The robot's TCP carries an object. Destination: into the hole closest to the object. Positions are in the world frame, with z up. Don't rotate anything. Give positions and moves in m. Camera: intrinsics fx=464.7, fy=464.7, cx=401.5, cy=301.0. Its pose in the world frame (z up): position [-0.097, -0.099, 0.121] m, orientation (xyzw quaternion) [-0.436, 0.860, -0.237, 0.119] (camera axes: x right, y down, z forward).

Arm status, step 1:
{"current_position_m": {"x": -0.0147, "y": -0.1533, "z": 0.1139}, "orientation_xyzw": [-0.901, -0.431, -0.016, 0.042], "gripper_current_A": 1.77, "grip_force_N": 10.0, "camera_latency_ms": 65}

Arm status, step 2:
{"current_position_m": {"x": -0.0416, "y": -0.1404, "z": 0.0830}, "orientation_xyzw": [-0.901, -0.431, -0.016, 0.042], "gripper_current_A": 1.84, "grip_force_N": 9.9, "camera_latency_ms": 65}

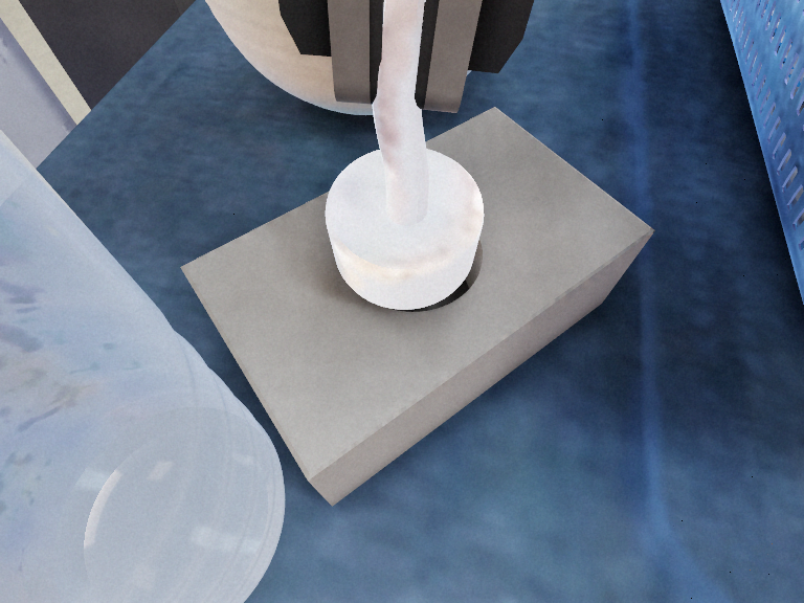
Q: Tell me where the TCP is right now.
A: {"x": -0.0416, "y": -0.1404, "z": 0.0830}
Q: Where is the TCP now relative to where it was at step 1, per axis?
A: {"x": -0.0269, "y": 0.0129, "z": -0.0309}
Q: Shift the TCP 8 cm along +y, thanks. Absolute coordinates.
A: {"x": -0.0416, "y": -0.0604, "z": 0.0830}
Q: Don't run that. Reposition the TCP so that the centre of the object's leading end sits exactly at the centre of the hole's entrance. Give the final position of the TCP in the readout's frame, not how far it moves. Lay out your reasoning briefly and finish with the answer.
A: Now at {"x": -0.0416, "y": -0.1404, "z": 0.0830}
Move by {"x": 0.0002, "y": -0.0025, "z": -0.0024}
x: -0.0416 + 0.0002 = -0.0414
y: -0.1404 - 0.0025 = -0.1429
z: 0.0830 - 0.0024 = 0.0806
Final answer: {"x": -0.0414, "y": -0.1429, "z": 0.0806}
